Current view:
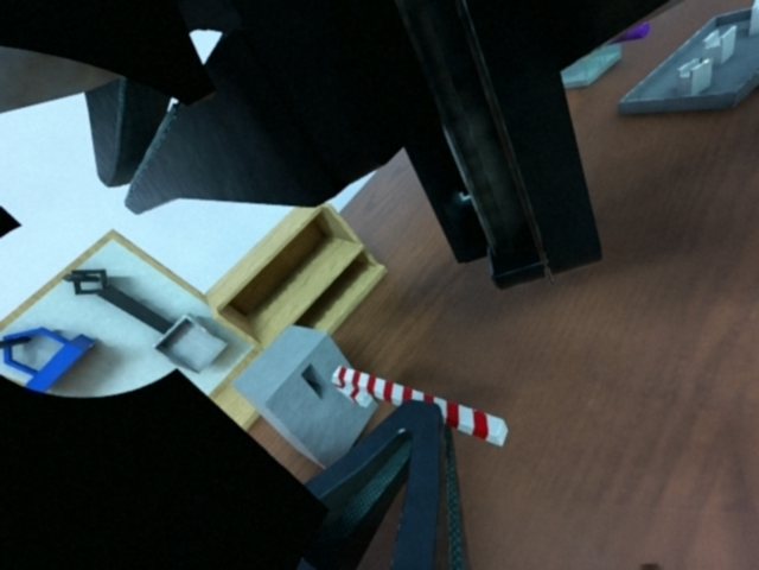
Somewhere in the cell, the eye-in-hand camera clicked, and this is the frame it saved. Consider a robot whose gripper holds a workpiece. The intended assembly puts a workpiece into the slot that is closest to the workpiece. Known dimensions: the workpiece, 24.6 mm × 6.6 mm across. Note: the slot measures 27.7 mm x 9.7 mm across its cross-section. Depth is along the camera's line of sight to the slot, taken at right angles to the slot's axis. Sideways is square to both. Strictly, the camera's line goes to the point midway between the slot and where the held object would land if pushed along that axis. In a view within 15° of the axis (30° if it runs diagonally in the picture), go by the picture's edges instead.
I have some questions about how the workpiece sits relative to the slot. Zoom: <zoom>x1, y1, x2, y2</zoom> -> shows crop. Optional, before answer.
<zoom>230, 250, 500, 520</zoom>
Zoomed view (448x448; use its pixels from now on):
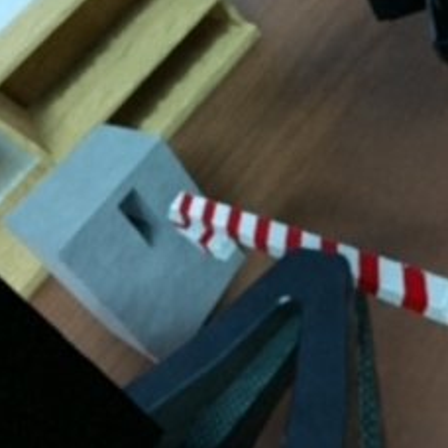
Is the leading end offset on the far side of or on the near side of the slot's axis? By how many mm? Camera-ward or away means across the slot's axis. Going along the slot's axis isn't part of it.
Near side, 12.2 mm
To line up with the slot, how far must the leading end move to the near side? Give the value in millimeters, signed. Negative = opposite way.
-12.2
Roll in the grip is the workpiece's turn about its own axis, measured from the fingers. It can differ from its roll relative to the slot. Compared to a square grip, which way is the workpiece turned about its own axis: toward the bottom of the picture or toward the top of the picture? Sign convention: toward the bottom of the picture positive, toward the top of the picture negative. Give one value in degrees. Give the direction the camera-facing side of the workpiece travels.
1.0
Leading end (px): (179, 216)
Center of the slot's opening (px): (143, 219)
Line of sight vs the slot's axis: 38.9°
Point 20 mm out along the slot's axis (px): (174, 231)
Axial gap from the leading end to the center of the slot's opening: 33.0 mm
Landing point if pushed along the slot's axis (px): (126, 197)
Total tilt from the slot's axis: 1.3°
